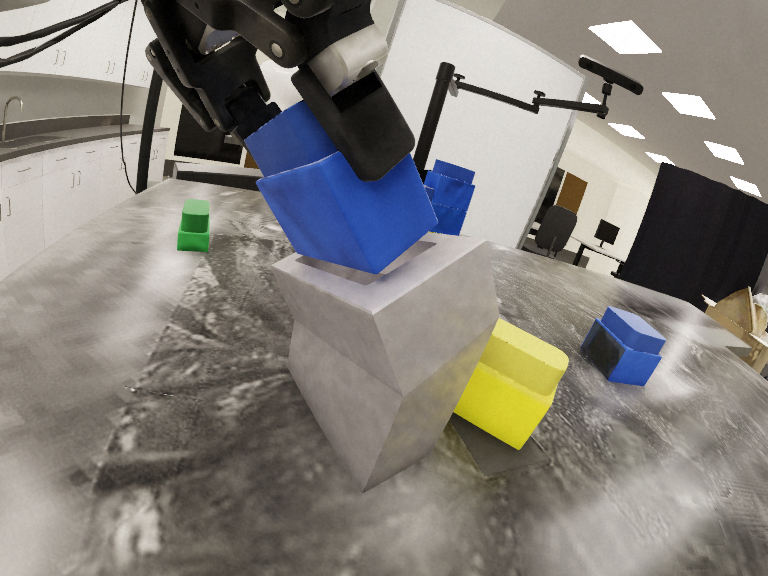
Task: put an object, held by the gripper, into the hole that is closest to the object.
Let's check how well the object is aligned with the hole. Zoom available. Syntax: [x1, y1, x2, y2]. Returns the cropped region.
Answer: [220, 70, 530, 380]
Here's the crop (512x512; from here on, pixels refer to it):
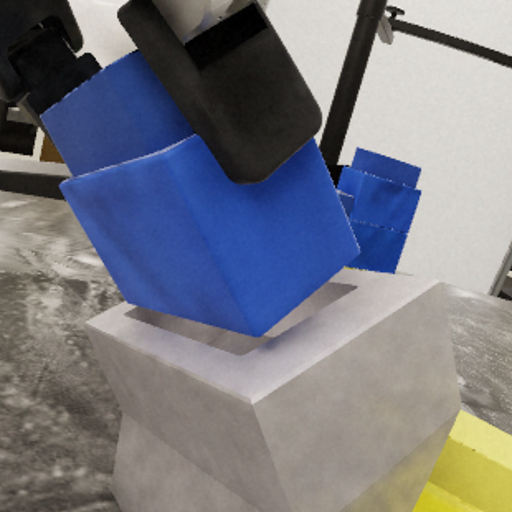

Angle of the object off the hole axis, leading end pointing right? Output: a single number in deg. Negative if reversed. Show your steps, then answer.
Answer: Leading end at (227, 279)
50 mm back along its center line: (130, 90)
If it were straight, that would be at (159, 79)
The difference has a component of 30.3 px left
At about 4.58 px/mm, that's 30.3 / 4.58 = 6.6 mm
Its rear end leans asin(6.6 / 50) = 8° that way, so its leading end points right
Answer: 8

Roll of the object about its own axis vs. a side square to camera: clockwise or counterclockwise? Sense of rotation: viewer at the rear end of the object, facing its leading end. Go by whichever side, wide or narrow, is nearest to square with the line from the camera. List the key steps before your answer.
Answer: Across its leading end, its midline runs from (178, 317) to (273, 246)
Square to the camera, that would run from (170, 310) to (285, 250)
So it's rolled about 27° counterclockwise
Answer: counterclockwise

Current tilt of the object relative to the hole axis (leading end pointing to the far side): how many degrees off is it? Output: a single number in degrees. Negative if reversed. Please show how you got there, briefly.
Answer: If it were straight, the object would be seen about 74° from end-on
It's seen about 69° from end-on
Its rear end leans 74 - 69 = 5° to the near side, so its leading end points to the far side
Answer: 5

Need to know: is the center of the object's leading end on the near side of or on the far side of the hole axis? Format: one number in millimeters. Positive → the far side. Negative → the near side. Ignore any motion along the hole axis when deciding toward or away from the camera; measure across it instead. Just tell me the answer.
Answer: -5.7

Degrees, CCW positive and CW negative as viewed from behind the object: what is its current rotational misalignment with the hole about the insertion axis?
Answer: 2°

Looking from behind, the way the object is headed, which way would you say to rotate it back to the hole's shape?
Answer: Clockwise.
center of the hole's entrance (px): (224, 301)
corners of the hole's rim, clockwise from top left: (121, 314), (214, 267), (360, 286), (241, 356)
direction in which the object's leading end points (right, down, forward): [0.40, 0.77, 0.49]
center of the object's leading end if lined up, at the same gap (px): (216, 277)
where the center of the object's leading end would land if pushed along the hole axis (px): (236, 304)
